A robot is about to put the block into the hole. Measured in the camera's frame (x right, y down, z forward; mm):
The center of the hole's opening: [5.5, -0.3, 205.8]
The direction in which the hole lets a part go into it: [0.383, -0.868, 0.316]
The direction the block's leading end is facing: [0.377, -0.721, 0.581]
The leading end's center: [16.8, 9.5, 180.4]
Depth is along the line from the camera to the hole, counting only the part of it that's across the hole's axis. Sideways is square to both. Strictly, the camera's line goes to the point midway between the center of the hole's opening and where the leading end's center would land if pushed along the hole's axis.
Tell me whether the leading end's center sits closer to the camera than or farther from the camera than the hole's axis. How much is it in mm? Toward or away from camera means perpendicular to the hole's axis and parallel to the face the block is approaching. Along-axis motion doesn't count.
closer, 21.7 mm

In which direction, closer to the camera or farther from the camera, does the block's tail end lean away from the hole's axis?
closer

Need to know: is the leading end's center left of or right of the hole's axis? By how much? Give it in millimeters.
right, 15.8 mm
